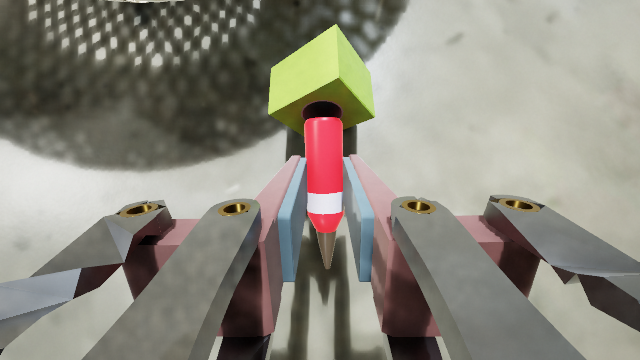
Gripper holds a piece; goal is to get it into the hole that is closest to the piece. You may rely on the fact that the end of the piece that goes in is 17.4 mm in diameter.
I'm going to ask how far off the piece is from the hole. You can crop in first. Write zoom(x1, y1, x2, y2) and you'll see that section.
zoom(230, 70, 440, 280)
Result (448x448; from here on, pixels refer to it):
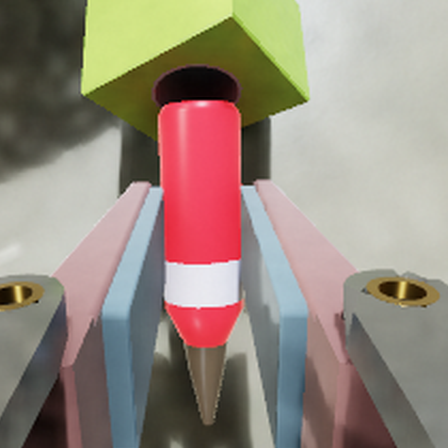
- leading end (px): (198, 105)
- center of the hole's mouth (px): (196, 93)
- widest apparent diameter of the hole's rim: 83 px
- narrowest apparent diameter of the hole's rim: 50 px
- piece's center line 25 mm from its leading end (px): (202, 221)
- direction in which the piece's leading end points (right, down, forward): [-0.03, -0.99, -0.13]
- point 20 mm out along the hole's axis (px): (198, 176)
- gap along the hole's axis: 3 mm
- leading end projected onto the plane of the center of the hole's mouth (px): (198, 92)

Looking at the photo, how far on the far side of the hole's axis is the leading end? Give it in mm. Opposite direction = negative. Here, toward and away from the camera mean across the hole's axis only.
-1

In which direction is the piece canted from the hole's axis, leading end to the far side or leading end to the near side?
near side

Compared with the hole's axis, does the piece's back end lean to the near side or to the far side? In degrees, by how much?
27.2° to the far side

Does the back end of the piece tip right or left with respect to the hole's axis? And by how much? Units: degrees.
0.3° right

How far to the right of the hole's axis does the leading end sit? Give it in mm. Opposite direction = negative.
0
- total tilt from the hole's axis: 27.2°
